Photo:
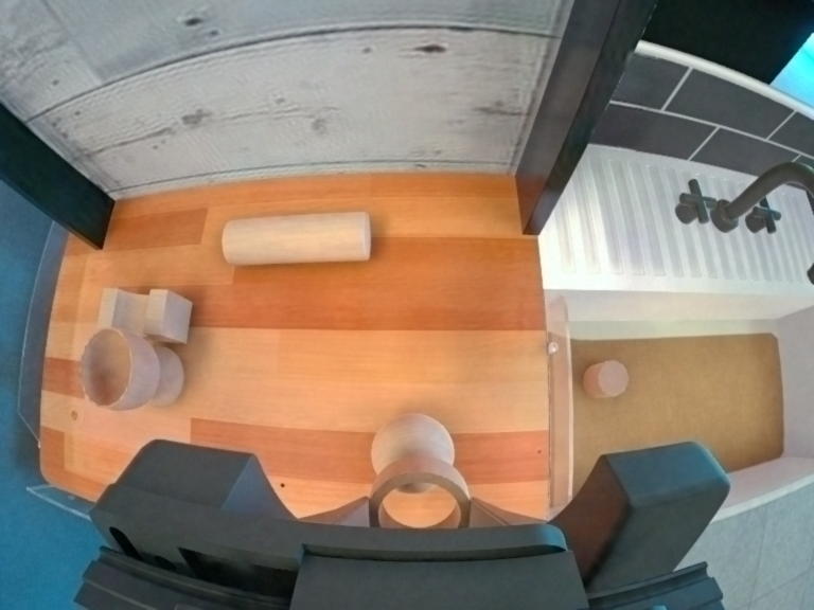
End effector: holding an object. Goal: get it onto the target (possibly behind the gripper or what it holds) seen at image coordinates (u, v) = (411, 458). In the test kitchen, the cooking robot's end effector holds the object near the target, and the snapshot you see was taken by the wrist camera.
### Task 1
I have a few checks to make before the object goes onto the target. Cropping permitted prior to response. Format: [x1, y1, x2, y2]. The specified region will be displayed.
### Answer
[330, 370, 510, 550]
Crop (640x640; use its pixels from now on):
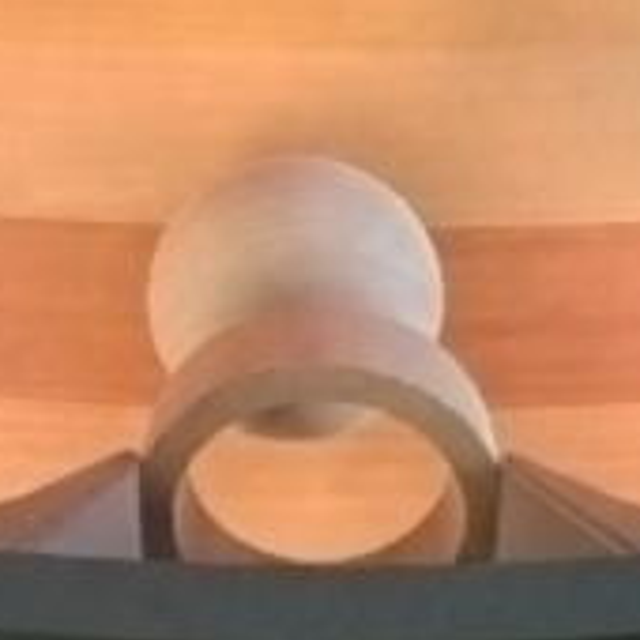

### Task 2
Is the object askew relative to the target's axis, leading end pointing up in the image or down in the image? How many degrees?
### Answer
Up, 17°

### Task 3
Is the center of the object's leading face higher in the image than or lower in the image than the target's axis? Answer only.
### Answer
Lower

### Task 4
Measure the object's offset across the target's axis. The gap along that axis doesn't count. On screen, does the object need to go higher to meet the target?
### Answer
Yes

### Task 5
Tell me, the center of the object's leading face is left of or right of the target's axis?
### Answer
Right

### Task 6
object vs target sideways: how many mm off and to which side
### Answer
3.5 mm, right

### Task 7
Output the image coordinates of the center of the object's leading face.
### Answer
(319, 455)

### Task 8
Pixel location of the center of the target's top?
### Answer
(291, 317)

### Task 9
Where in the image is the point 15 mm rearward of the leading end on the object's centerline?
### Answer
(319, 522)

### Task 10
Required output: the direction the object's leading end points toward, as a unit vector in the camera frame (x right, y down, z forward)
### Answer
[0.03, -0.05, 1.00]

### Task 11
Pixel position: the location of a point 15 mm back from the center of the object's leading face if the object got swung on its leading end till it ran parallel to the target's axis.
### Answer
(318, 485)

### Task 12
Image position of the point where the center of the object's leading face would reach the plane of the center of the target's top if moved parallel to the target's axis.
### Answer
(319, 440)
